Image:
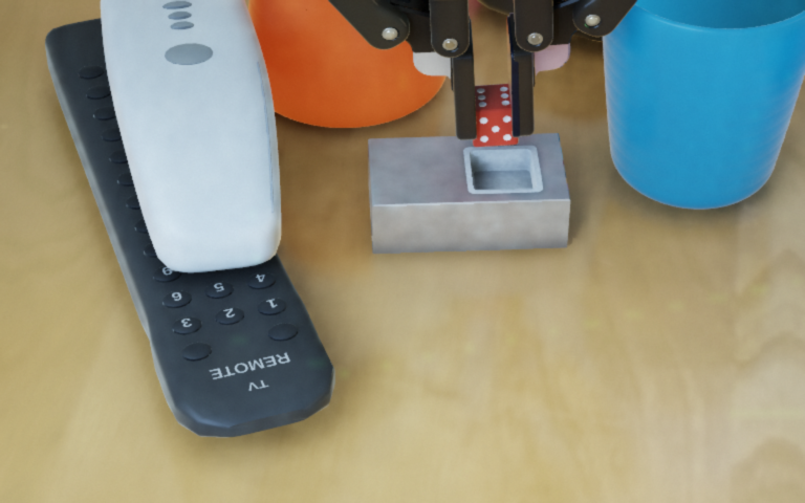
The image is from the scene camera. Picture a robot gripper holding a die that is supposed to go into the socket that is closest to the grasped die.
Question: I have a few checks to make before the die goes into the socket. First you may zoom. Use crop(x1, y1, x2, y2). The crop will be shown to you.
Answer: crop(420, 80, 570, 230)
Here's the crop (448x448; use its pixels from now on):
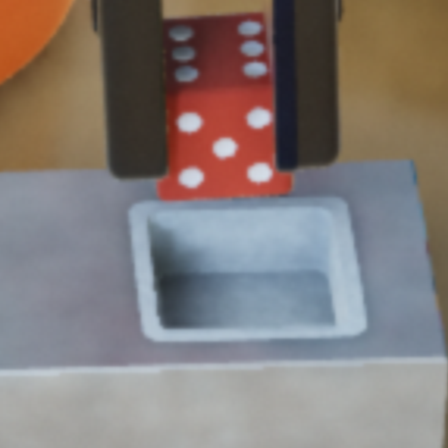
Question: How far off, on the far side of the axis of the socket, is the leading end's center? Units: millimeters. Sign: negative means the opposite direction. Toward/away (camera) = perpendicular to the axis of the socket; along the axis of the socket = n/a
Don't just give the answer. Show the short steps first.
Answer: Leading end at [220, 161], socket at [246, 267]
Gap along the axis ≈ 10.1 mm
Pushed straight in, it lands at [217, 231]
Its miss has a component of 35.2 px farther from the camera
Scale that way ≈ 5.54 px/mm
Offset = 35.2 / 5.54 = 6.4 mm
Final answer: +6.4
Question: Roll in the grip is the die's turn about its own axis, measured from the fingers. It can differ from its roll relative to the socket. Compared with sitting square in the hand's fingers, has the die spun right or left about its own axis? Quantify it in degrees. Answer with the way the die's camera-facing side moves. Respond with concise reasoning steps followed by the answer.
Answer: Across its leading end, its midline runs from [152, 165] to [288, 156]
Square in the fingers, that would run from [152, 164] to [288, 158]
So it's rolled about 2° right
Final answer: 2 deg right
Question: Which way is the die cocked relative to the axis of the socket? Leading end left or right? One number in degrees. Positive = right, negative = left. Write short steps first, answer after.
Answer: Leading end at [220, 161]
10 mm back along its center line: [218, 89]
If it were straight, that would be at [223, 90]
The difference has a component of 4.6 px left
At about 8.98 px/mm, that's 4.6 / 8.98 = 0.5 mm
Its back end leans asin(0.5 / 10) = 3° that way, so its leading end points right
Final answer: +3
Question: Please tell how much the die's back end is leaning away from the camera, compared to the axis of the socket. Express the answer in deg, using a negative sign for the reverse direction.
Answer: 0
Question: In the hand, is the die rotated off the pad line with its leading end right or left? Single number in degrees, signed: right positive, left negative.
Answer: -1
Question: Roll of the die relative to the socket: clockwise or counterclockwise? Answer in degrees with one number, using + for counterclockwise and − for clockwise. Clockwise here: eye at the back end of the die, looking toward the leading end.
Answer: 0
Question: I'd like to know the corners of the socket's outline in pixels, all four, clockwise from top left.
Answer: [145, 211], [331, 206], [350, 325], [159, 331]
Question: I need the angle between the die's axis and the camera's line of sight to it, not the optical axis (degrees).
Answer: 53
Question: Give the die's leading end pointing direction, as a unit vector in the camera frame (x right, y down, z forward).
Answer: [0.05, 0.76, 0.65]
